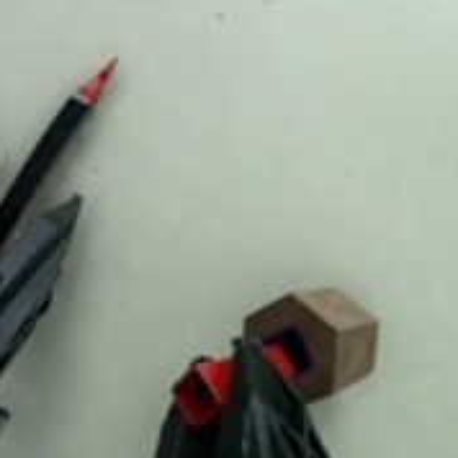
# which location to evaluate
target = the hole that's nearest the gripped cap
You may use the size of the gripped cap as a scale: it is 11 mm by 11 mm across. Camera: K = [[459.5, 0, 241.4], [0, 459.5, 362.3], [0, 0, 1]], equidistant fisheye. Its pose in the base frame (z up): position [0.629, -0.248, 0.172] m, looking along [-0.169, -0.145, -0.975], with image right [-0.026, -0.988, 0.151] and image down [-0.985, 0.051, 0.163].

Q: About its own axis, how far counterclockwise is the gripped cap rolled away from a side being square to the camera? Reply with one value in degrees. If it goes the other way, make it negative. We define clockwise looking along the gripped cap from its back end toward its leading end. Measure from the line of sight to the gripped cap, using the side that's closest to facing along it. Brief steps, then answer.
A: Across its leading end, its midline runs from [265, 352] to [285, 383]
Square to the camera, that would run from [269, 350] to [281, 384]
So it's rolled about 14° counterclockwise
Final answer: 14

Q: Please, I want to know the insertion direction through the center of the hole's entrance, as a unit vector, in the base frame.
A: [0.00, -0.68, -0.73]

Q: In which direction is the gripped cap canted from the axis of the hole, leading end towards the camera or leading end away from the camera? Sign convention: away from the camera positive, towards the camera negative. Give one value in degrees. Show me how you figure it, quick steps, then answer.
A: Leading end at [275, 367]
30 mm back along its center line: [208, 392]
If it were straight, that would be at [207, 390]
The difference has a component of 0.6 px towards the camera
At about 3.41 px/mm, that's 0.6 / 3.41 = 0.2 mm
Its back end leans asin(0.2 / 30) = 0° that way
Final answer: 0

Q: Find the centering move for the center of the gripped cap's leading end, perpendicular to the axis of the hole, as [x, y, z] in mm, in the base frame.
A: [2.6, 0.5, -0.4]

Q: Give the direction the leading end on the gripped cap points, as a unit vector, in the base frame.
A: [0.02, -0.67, -0.74]

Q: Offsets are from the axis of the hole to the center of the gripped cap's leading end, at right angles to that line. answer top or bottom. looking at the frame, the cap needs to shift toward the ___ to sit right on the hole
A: top

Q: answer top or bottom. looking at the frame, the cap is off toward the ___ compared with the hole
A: bottom

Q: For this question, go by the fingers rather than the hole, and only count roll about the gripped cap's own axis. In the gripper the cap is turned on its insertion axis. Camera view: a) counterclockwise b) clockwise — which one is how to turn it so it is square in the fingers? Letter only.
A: b
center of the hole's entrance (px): [286, 354]
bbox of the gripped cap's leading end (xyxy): [253, 342, 298, 392]
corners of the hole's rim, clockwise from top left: [261, 342], [295, 326], [312, 367], [277, 381]
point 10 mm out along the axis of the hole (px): [268, 359]
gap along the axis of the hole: 7.2 mm
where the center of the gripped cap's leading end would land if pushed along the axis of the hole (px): [288, 363]
